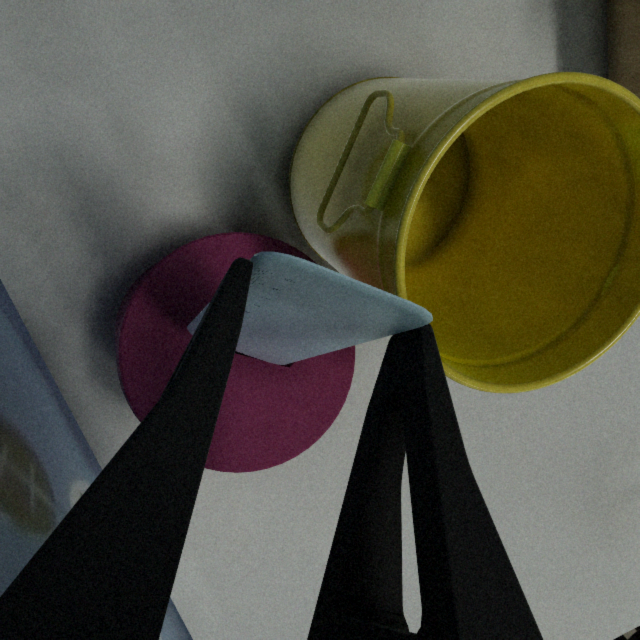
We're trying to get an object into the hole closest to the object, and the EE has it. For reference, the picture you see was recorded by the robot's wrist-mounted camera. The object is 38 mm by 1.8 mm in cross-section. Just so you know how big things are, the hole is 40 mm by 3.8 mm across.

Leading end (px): (234, 348)
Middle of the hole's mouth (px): (244, 350)
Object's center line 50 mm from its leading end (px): (267, 331)
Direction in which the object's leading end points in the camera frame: [-0.32, 0.14, 0.94]
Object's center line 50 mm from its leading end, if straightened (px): (269, 343)
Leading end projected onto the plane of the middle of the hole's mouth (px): (230, 349)
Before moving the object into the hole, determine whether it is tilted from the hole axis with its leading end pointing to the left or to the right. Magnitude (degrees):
Right, 1 degree
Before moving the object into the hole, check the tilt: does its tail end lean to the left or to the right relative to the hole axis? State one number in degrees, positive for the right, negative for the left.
-1
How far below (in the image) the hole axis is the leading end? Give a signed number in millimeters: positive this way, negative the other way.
0
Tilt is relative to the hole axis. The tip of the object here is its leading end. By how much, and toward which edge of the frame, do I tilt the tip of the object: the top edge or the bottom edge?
4° toward the top edge
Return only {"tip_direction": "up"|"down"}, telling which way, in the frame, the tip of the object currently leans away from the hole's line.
{"tip_direction": "down"}
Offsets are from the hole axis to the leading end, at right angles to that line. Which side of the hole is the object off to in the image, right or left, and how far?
Left, 5 mm
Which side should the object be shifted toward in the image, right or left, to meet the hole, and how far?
Right, 5 mm
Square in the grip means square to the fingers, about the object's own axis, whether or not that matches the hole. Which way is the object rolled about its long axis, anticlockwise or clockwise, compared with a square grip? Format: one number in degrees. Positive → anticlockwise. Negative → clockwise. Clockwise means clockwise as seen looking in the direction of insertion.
-2
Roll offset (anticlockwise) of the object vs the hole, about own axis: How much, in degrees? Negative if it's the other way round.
-4
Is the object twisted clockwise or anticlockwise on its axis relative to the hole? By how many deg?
Clockwise, 4 degrees
